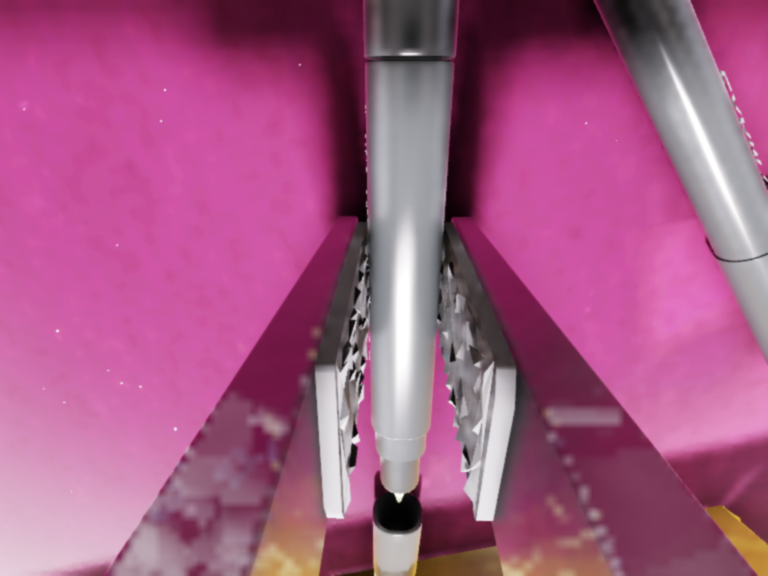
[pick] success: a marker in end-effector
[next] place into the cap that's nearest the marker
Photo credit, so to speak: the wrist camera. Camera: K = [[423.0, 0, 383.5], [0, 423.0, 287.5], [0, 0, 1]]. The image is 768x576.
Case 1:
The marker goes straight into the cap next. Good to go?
No. Shift the marker 0.0023 m toward the viewer. Then slide it straight in.
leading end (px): x=399, y=500
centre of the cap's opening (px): x=397, y=510
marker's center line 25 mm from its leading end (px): x=400, y=432
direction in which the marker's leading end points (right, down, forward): [0.00, 0.90, 0.44]
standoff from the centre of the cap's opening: 0.0009 m
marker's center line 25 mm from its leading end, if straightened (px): x=402, y=430
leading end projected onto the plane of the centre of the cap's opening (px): x=398, y=502
